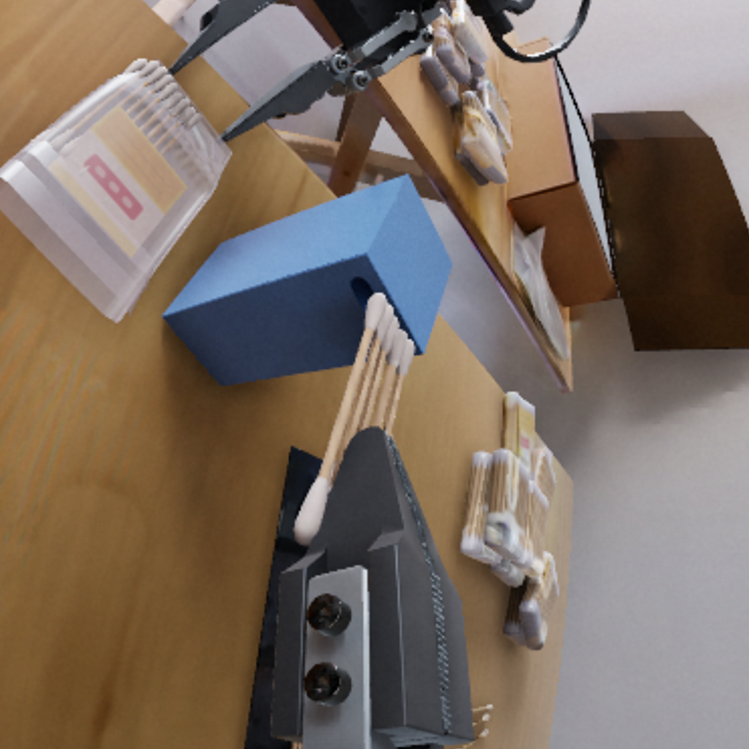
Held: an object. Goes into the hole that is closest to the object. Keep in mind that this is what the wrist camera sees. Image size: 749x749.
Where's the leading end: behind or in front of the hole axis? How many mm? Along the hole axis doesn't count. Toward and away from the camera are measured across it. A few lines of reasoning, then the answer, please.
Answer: Leading end at (393, 319), hole at (372, 308)
Gap along the axis ≈ 4.0 mm
Pushed straight in, it lands at (397, 309)
Its miss has a component of 9.2 px toward the viewer
Scale that way ≈ 2.69 px/mm
Offset = 9.2 / 2.69 = 3.4 mm
Final answer: in front, 3.4 mm

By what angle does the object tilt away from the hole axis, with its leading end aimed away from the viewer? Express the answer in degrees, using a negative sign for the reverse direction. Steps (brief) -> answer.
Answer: If it were straight, the object would be seen about 44° from end-on
It's seen about 41° from end-on
Its rear end leans 44 - 41 = 3° toward the viewer, so its leading end points away from the viewer
Final answer: 3

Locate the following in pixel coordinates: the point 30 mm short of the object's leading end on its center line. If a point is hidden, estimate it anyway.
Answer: (371, 404)

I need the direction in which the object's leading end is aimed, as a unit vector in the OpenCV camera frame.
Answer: [0.24, -0.70, 0.67]
